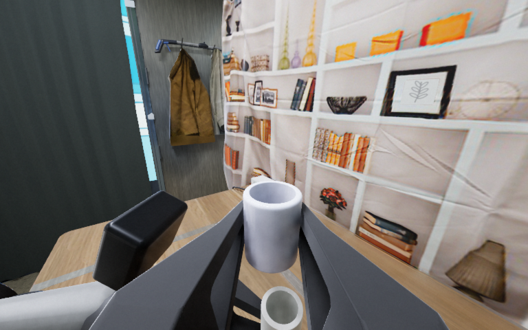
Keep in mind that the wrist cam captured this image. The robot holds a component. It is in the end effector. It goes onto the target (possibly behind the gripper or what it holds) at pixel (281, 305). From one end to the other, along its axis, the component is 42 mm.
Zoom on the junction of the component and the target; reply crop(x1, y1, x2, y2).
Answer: crop(200, 140, 390, 330)
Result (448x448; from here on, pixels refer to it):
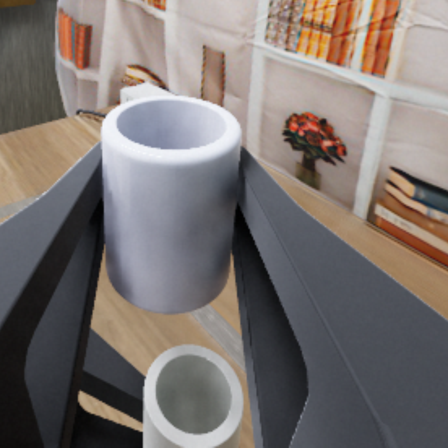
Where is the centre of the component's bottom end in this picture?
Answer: [167, 262]
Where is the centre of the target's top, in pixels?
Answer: [193, 390]
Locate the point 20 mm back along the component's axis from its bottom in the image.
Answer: [169, 199]
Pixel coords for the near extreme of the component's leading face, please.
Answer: [162, 316]
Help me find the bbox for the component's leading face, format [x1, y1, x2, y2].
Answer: [105, 220, 229, 317]
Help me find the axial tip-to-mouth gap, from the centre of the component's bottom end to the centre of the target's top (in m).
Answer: 0.0294 m
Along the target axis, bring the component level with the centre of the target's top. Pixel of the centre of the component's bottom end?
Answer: [165, 343]
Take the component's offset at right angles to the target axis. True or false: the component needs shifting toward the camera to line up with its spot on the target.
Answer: True
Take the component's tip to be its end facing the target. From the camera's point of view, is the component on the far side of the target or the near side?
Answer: The far side
